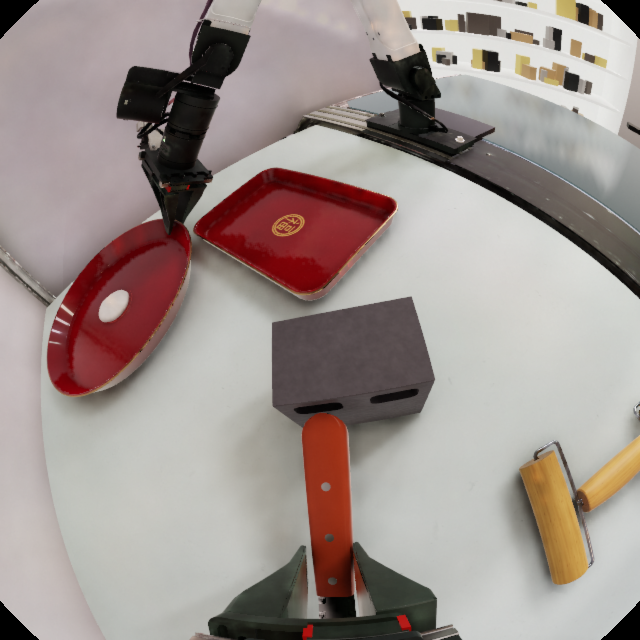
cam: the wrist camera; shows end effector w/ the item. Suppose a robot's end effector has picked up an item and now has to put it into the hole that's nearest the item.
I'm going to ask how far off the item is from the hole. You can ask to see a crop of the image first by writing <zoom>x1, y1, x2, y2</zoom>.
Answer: <zoom>240, 380, 440, 580</zoom>
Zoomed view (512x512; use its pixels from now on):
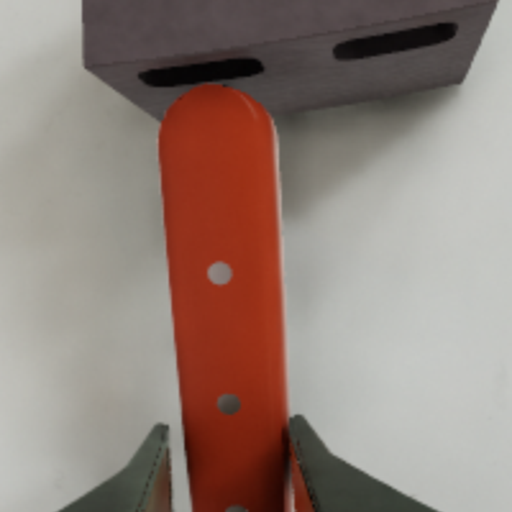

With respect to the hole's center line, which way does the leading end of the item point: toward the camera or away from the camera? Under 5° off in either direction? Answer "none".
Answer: toward

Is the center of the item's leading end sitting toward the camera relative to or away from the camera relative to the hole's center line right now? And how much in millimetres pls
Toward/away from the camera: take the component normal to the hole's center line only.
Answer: Can't tell exactly from this view: probably between 4.0 mm toward and 6.0 mm away. I'd look again from closer, or from another side.

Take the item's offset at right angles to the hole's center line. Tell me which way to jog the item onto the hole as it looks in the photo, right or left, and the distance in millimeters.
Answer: Left, 2.6 millimeters

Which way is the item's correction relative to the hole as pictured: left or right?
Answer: Left

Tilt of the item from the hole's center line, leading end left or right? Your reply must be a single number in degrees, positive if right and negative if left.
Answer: 1

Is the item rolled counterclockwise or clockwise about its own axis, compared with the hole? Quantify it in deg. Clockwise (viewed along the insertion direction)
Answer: 0°
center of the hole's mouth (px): (201,73)
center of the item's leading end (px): (214,87)
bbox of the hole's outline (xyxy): [137, 57, 265, 87]
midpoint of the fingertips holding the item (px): (237,473)
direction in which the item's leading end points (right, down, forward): [-0.06, -0.89, 0.45]
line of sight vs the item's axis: 82°
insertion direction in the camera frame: [-0.08, -0.84, 0.54]
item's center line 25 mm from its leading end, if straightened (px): (223,193)
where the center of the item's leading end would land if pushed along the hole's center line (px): (212,72)
